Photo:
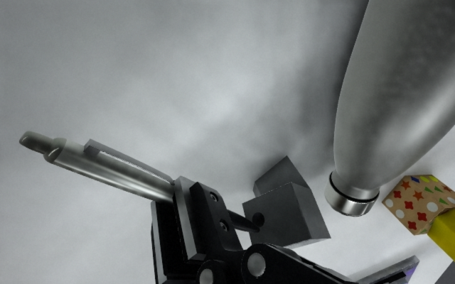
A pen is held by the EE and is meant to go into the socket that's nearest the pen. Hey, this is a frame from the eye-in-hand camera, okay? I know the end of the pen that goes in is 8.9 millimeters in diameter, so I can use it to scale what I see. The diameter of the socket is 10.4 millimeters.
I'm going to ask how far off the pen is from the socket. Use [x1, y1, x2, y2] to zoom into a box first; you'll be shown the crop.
[220, 184, 320, 284]
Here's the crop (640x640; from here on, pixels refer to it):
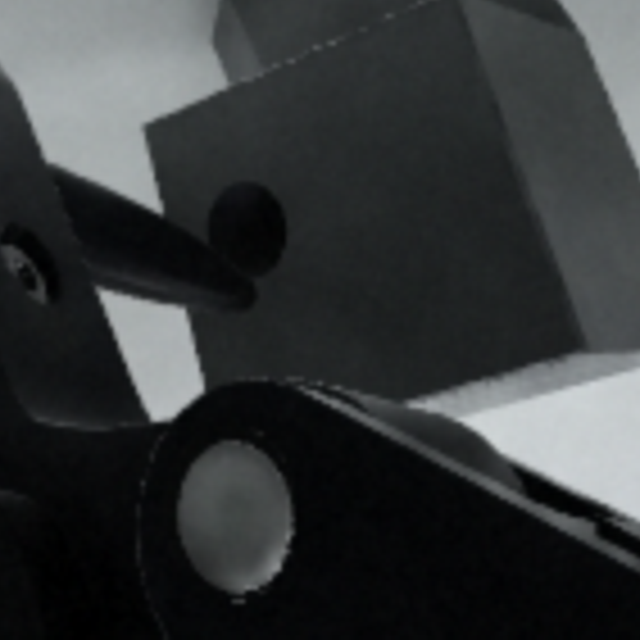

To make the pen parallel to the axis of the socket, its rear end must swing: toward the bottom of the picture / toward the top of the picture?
down

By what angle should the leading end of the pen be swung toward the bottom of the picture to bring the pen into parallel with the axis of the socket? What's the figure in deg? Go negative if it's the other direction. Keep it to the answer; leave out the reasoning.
-10

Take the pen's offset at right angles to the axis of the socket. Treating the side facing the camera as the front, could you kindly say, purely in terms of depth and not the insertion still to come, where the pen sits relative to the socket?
In front of it
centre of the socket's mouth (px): (246, 229)
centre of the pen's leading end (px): (245, 295)
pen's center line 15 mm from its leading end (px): (170, 265)
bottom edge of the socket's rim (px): (246, 279)
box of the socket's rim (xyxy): [207, 181, 286, 279]
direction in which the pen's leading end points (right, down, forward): [0.59, 0.46, 0.66]
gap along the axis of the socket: 3.5 mm
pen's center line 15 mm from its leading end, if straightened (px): (164, 293)
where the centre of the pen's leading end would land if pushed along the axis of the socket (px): (262, 295)
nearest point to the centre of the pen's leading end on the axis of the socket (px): (229, 228)
